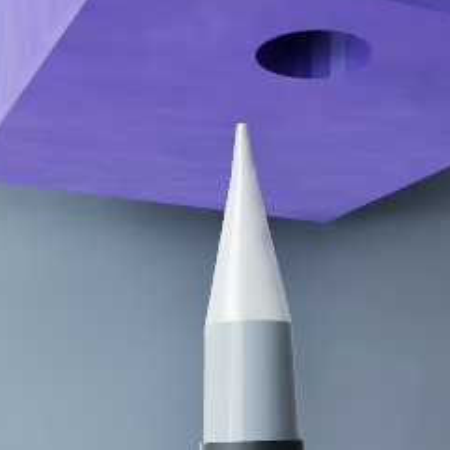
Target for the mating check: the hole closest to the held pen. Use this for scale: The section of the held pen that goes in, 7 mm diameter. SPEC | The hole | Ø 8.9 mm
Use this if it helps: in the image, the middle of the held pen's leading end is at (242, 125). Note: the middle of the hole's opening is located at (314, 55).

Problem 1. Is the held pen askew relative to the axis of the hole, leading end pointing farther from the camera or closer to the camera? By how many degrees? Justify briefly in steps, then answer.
If it were straight, the held pen would be seen about 72° from end-on
It's seen about 73° from end-on
Its back end leans 73 - 72 = 1° farther from the camera, so its leading end points closer to the camera
Answer: 1° closer
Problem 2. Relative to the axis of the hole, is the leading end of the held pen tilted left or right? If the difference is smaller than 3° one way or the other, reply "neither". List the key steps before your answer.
Leading end at (242, 125)
20 mm back along its center line: (250, 390)
If it were straight, that would be at (243, 390)
The difference has a component of 7.3 px right
At about 12.74 px/mm, that's 7.3 / 12.74 = 0.6 mm
Its back end leans asin(0.6 / 20) = 2° that way, so its leading end points left
Answer: neither
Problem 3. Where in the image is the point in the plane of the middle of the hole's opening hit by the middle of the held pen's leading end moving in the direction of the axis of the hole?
(242, 56)
